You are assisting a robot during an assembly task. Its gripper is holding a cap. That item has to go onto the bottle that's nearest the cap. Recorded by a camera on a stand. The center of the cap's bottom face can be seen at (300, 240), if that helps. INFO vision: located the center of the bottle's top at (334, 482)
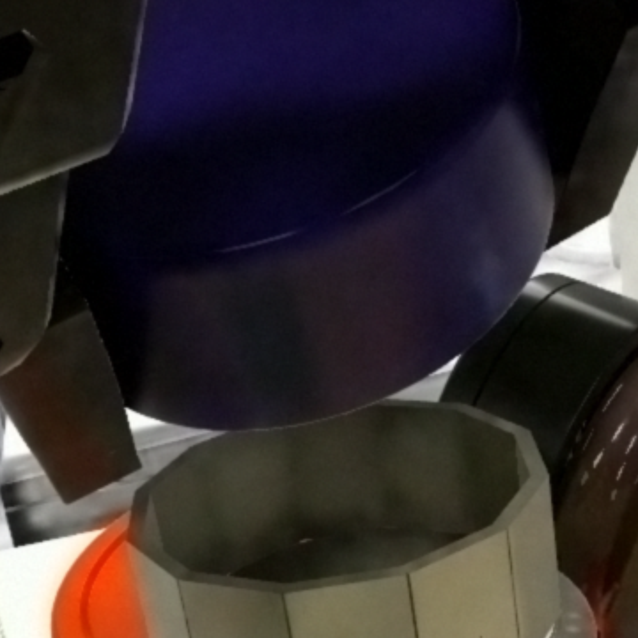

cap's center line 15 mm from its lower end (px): (249, 82)
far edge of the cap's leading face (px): (264, 98)
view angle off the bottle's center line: 65 degrees
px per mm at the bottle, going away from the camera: 5.1
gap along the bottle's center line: 19.7 mm
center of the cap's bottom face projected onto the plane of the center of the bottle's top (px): (337, 464)

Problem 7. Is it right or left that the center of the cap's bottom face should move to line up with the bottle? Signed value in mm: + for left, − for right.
0.5

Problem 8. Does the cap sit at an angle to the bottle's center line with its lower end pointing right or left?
right

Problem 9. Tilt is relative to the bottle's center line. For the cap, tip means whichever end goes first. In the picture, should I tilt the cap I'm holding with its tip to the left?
Yes

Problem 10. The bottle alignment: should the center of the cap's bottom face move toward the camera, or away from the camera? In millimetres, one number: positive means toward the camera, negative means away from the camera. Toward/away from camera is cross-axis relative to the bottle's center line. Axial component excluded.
3.5

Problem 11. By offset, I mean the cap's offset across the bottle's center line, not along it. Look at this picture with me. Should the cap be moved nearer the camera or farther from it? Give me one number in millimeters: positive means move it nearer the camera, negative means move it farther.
+3.5 mm

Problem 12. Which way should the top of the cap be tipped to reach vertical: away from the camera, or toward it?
away

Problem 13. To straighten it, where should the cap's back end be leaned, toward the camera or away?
It should be leaned away from the camera.
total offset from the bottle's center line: 3.5 mm
